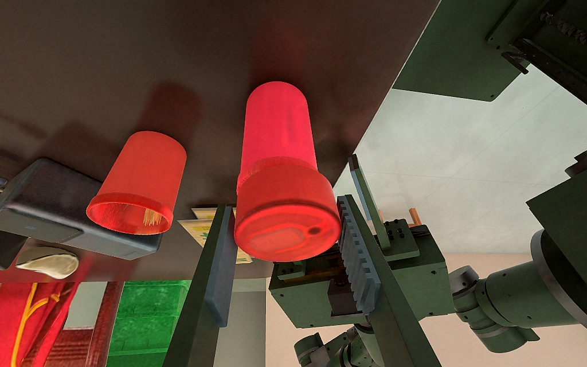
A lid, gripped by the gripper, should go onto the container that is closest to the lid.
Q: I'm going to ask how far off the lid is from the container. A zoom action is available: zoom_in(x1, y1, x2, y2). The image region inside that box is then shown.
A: zoom_in(200, 80, 380, 260)
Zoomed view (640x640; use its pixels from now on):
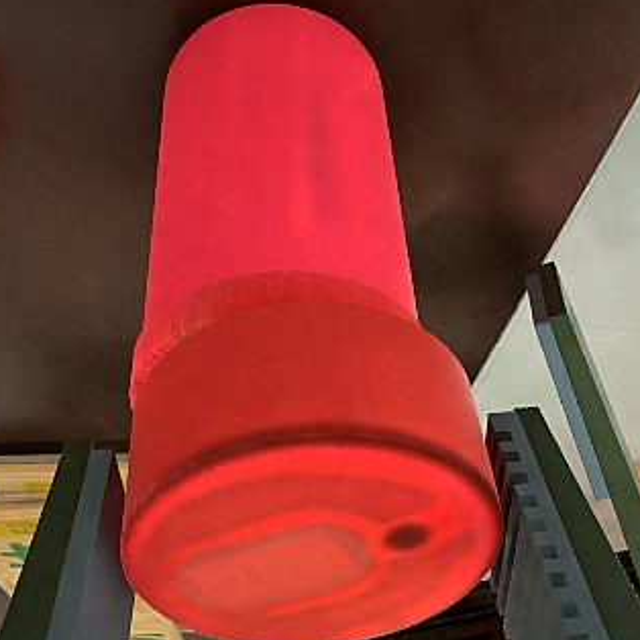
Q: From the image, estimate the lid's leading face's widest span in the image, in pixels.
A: 340 px
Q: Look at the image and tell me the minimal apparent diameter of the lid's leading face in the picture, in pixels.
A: 225 px
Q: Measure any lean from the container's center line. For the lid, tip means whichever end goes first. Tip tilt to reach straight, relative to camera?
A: 9.2° toward the camera.
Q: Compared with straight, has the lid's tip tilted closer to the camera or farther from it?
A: Farther from the camera.
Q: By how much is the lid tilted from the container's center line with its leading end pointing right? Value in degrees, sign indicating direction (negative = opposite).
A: -1.0
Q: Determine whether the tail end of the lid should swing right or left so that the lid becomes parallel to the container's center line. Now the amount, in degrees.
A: Left, 1.0°
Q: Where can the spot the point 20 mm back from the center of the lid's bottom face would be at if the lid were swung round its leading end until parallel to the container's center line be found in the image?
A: (312, 555)
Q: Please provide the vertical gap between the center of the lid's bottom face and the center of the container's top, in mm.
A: 6 mm
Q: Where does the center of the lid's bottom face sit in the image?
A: (305, 430)
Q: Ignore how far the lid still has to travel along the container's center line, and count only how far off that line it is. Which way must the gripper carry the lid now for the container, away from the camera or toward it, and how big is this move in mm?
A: Away from the camera, 2 mm.
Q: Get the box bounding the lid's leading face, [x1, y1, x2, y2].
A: [133, 301, 472, 526]
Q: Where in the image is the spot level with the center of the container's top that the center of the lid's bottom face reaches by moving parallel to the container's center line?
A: (304, 398)
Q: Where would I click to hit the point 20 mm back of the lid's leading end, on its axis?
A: (314, 544)
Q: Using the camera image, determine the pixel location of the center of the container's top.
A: (284, 406)
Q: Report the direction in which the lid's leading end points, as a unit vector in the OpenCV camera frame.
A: [-0.08, -0.70, 0.70]
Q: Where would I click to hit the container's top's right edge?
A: (435, 400)
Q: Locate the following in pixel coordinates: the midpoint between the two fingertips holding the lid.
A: (309, 489)
